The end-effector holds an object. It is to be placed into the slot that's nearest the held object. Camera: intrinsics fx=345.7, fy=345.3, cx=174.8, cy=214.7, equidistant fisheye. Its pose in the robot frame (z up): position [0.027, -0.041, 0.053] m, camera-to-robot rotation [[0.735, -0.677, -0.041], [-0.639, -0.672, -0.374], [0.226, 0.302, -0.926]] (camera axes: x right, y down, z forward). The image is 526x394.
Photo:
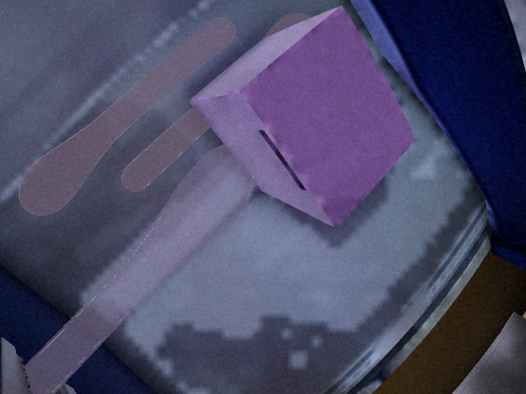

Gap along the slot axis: 0.64 cm

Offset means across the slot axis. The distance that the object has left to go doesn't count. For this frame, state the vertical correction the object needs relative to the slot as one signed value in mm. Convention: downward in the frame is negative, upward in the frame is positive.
-7.9 mm

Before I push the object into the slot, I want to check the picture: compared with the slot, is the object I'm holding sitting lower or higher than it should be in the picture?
higher

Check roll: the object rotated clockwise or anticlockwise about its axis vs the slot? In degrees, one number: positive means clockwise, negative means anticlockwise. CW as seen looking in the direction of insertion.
12

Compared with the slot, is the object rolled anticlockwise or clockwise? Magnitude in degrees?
12° clockwise

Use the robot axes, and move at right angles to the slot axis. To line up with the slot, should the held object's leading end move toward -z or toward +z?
+z
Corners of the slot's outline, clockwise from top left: x=257, y=129, x=263, y=130, x=307, y=191, x=300, y=188
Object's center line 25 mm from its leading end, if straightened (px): x=190, y=211

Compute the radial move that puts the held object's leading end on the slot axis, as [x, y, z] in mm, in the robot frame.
[0.0, -7.1, 3.6]
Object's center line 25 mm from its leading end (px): x=198, y=212
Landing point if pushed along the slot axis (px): x=265, y=142

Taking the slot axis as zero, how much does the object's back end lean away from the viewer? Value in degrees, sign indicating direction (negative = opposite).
-18

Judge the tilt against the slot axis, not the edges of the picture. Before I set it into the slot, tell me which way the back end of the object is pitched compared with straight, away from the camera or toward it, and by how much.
Toward the camera by 18°

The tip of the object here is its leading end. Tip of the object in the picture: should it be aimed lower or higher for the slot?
lower

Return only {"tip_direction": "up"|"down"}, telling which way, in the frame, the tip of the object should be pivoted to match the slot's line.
{"tip_direction": "down"}
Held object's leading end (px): x=251, y=155
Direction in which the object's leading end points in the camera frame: [0.66, -0.70, 0.27]

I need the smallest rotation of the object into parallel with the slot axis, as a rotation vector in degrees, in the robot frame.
[0, -18, 3]
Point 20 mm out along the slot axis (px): x=236, y=205
